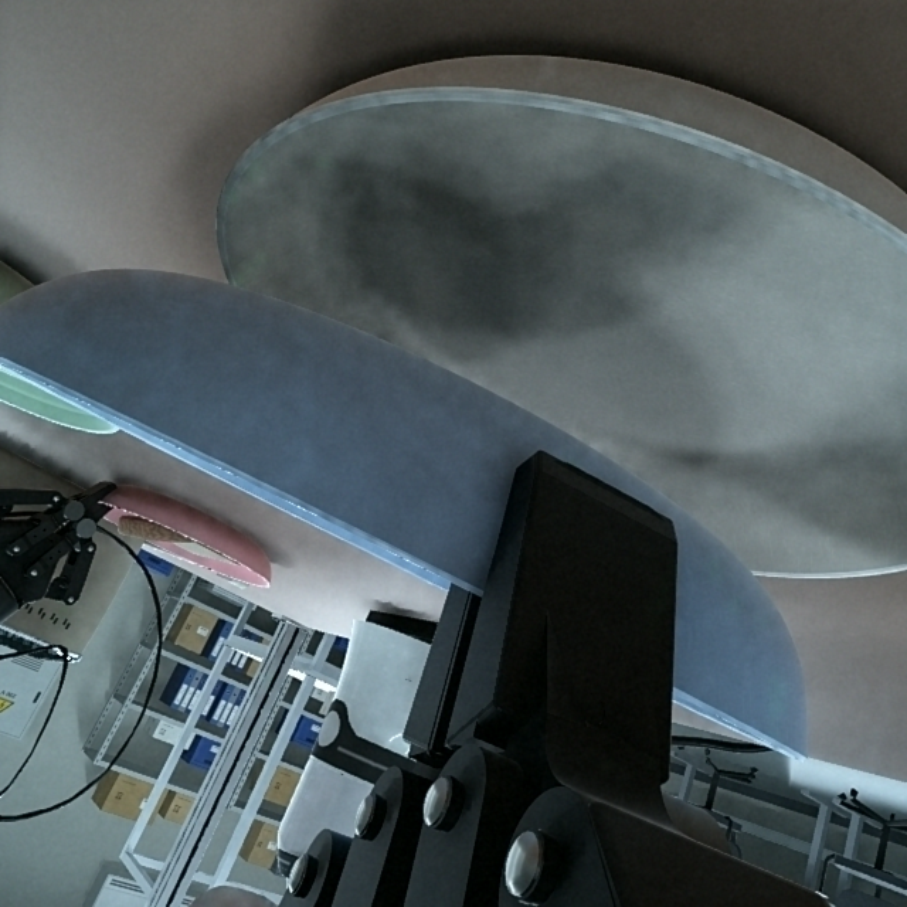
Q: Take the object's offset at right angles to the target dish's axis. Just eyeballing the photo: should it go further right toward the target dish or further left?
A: It should go further right.
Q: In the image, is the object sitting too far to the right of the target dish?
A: No
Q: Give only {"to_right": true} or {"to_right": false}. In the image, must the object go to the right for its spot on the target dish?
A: {"to_right": true}
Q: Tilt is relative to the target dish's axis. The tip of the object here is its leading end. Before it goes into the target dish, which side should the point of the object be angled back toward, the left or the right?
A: It should be angled back toward the left.
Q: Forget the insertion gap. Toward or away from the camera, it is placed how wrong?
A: Too much toward the camera
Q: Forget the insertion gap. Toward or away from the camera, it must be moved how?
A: Away from the camera
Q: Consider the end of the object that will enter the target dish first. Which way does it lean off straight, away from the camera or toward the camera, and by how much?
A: Toward the camera, 10°
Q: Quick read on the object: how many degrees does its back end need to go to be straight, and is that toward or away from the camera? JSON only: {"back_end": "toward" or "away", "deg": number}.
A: {"back_end": "toward", "deg": 10}
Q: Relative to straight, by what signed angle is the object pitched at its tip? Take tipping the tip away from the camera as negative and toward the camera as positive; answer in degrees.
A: +10°
